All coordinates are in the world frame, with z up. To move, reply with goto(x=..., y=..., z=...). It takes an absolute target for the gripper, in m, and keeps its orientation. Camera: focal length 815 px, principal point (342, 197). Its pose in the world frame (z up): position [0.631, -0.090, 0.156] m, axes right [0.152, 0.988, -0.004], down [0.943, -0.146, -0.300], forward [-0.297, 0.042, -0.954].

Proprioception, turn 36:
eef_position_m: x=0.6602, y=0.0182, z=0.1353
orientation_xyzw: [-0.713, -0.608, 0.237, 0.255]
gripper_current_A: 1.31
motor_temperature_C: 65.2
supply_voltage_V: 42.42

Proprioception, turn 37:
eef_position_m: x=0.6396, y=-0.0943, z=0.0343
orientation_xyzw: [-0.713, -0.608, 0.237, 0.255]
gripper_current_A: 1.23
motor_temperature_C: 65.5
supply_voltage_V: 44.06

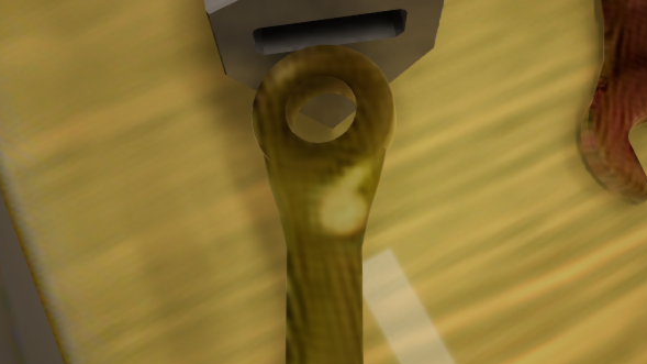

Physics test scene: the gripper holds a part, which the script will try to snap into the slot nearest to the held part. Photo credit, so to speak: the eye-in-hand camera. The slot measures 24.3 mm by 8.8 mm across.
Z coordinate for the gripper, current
0.0343
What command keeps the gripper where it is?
goto(x=0.6396, y=-0.0943, z=0.0343)
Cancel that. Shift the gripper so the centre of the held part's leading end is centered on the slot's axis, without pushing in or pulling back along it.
goto(x=0.6396, y=-0.0931, z=0.0398)
